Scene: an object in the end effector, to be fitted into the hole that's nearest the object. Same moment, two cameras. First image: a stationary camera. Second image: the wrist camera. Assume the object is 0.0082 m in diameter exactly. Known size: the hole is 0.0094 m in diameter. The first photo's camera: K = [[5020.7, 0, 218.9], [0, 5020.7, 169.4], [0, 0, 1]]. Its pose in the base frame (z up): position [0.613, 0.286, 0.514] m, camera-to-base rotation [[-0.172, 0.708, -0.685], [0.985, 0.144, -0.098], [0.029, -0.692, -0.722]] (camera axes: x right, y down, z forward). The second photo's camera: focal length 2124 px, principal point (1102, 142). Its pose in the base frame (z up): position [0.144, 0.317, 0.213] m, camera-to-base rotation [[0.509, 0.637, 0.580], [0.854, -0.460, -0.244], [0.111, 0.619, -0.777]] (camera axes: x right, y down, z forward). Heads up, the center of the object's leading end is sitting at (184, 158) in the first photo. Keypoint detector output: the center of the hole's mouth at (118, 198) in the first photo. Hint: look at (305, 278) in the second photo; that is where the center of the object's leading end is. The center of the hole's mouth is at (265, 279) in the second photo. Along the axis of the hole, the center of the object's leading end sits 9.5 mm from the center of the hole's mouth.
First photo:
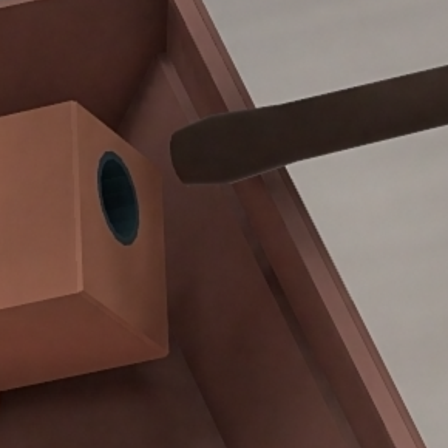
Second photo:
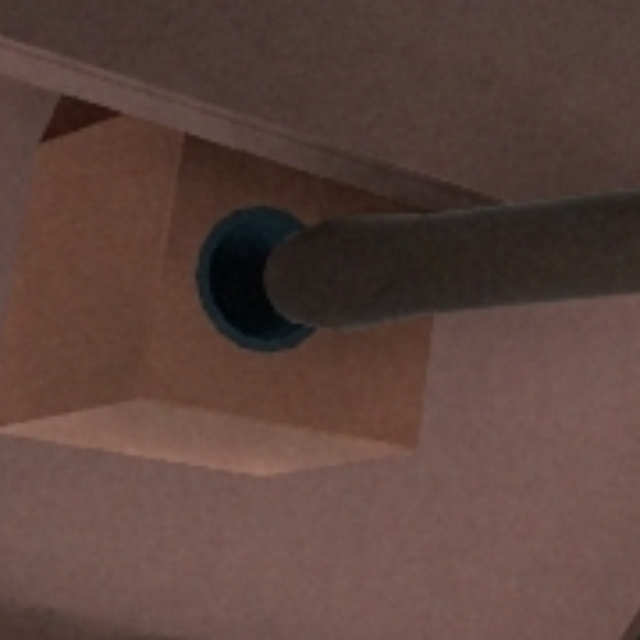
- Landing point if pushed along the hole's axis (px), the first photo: (110, 174)

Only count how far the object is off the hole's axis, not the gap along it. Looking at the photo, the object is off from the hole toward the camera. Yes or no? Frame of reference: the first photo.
Yes

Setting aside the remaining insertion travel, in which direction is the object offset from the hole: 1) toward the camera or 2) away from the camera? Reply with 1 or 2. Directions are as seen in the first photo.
1
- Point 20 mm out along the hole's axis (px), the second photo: (423, 239)
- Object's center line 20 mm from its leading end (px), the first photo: (335, 121)

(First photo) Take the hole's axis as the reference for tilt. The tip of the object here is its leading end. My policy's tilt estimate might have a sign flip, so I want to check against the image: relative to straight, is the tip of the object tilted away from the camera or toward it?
The tip is tilted away from the camera.
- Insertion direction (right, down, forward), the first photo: [-0.91, 0.20, 0.37]
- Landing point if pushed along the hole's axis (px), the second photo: (233, 295)
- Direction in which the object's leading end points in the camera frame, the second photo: [-0.80, 0.10, 0.59]

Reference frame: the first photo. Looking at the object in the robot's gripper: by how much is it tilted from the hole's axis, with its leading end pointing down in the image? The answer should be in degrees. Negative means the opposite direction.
1

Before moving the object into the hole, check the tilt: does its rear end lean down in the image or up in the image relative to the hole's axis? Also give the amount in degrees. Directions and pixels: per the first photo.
1° up
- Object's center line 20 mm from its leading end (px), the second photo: (477, 258)
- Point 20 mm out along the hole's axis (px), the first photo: (273, 164)

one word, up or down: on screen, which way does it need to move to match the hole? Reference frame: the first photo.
down

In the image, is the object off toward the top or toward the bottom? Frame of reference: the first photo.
Top

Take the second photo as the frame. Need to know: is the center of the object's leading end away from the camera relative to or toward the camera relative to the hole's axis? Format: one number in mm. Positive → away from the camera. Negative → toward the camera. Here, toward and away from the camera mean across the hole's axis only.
-2.9

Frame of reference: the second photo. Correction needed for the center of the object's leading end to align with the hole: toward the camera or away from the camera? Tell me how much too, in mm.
2.9 mm away
